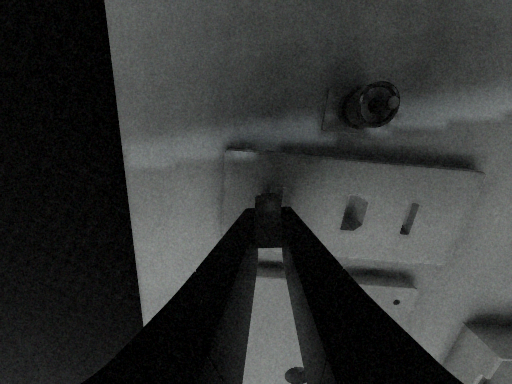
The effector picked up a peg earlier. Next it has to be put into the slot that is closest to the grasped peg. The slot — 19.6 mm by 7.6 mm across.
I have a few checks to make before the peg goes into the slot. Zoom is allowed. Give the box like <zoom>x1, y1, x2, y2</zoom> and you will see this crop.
<zoom>210, 180, 320, 290</zoom>
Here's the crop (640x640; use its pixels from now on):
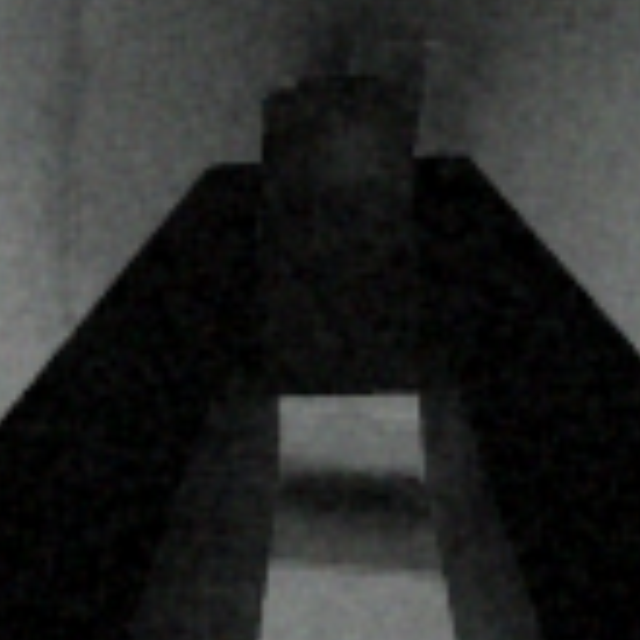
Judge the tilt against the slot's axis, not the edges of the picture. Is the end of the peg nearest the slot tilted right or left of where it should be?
right
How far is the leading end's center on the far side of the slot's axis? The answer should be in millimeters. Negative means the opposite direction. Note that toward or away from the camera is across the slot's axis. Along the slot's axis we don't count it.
1.5
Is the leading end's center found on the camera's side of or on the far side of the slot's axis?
far side
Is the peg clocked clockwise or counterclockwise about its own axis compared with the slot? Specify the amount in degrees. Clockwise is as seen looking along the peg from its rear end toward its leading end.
counterclockwise, 9°
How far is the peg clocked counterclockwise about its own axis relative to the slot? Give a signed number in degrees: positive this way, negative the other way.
9
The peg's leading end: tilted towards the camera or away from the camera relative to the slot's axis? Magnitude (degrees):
away, 6°
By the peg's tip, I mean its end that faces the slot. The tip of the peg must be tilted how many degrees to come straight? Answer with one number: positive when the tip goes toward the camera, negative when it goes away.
+6°
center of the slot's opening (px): [388, 156]
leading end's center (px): [344, 186]
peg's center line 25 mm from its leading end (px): [340, 316]
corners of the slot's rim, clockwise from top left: [354, 37], [450, 45], [419, 267], [329, 260]
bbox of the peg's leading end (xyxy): [295, 73, 391, 294]
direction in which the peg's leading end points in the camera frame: [0.07, -0.21, 0.97]
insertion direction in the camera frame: [0.01, -0.31, 0.95]
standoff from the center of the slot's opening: 1.2 mm
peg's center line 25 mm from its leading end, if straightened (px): [366, 353]
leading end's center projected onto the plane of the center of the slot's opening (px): [343, 180]
